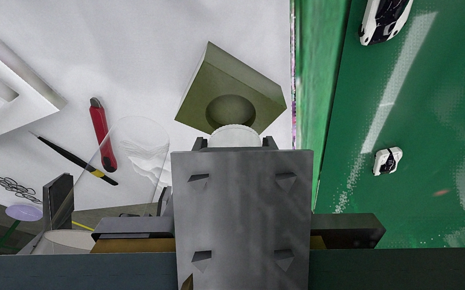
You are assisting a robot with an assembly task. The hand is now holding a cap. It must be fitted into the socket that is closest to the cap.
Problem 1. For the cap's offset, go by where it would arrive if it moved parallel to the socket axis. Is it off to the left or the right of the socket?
right
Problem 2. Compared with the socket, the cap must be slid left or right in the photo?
Left
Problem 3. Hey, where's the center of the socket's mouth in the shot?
(230, 116)
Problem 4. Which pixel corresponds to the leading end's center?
(234, 143)
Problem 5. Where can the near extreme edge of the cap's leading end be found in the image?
(235, 123)
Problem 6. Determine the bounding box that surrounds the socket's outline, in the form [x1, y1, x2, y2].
[205, 94, 255, 133]
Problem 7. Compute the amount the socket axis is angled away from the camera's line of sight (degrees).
40
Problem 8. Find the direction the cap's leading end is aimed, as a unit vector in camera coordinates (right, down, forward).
[-0.01, -0.74, 0.67]
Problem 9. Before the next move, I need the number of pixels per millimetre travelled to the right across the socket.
1.2
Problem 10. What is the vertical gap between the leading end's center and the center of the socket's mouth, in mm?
31
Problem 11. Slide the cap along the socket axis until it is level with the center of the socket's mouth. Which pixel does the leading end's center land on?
(234, 116)
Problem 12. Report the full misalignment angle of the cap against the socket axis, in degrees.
2
